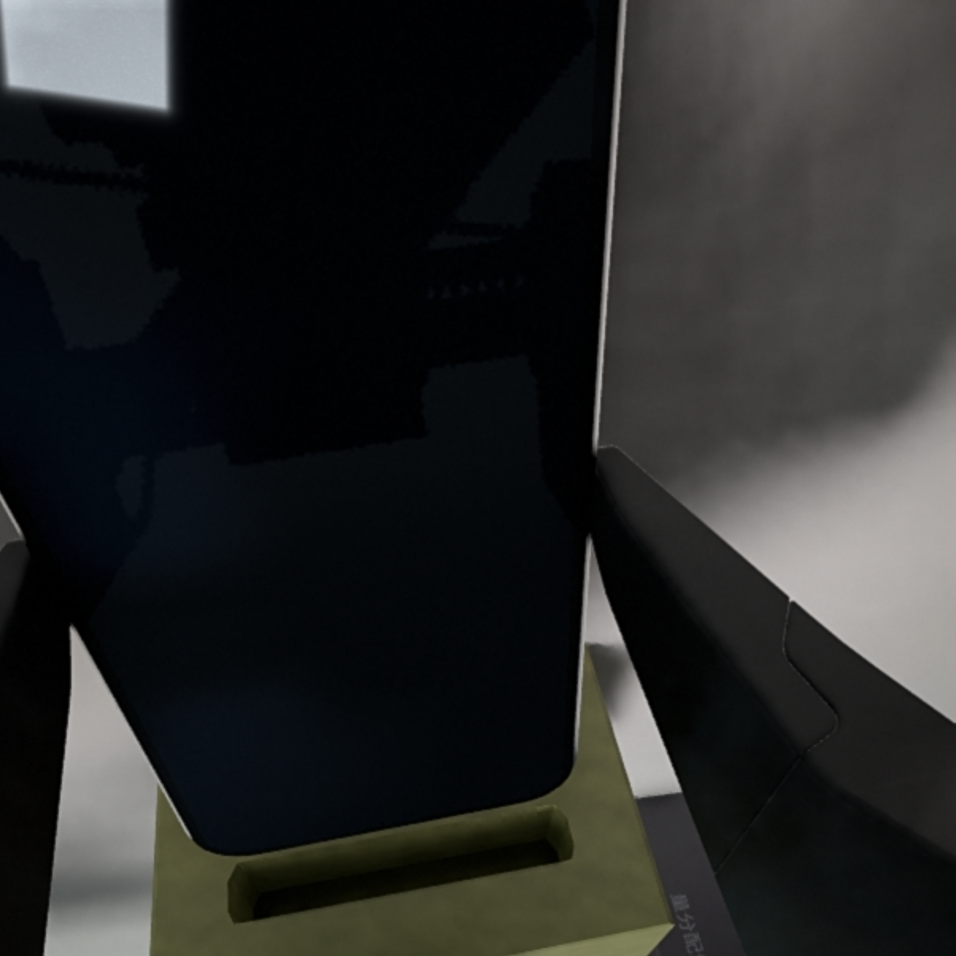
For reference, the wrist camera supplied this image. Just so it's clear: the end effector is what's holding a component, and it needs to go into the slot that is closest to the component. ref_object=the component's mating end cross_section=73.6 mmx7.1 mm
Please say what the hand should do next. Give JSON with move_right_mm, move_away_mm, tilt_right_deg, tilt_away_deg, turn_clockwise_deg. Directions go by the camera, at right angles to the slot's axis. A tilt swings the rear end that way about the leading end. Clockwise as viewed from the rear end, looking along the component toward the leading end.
{"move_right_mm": 0.1, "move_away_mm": 0.4, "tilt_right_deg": 0, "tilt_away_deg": -11, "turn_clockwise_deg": 0}
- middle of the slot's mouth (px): (402, 861)
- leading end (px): (391, 816)
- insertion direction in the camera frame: [0.02, 0.62, 0.79]
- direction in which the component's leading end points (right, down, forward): [0.07, 0.75, 0.66]
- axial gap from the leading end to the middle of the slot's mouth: 0.034 m
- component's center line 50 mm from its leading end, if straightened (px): (365, 708)
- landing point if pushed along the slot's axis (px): (402, 863)
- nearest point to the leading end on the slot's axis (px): (391, 814)
